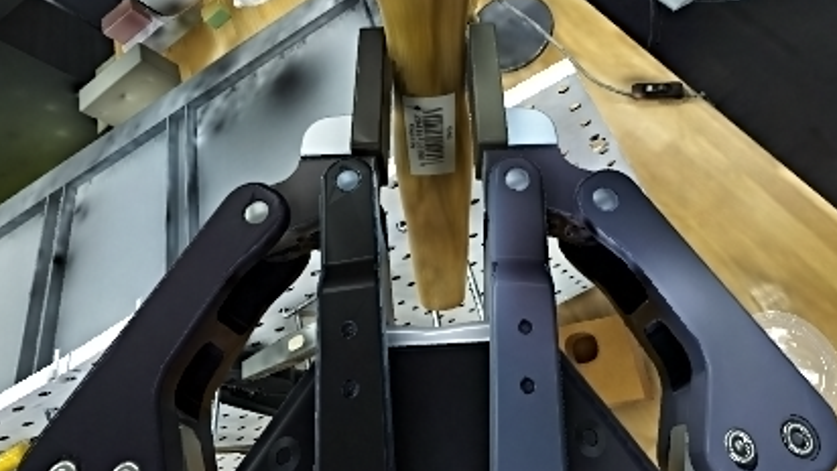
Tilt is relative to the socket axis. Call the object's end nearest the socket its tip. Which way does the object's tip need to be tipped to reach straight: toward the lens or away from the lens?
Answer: Toward the lens, by 23°.

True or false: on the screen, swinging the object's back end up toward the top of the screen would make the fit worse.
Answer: True

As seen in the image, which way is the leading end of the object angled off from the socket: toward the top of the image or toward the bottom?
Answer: bottom
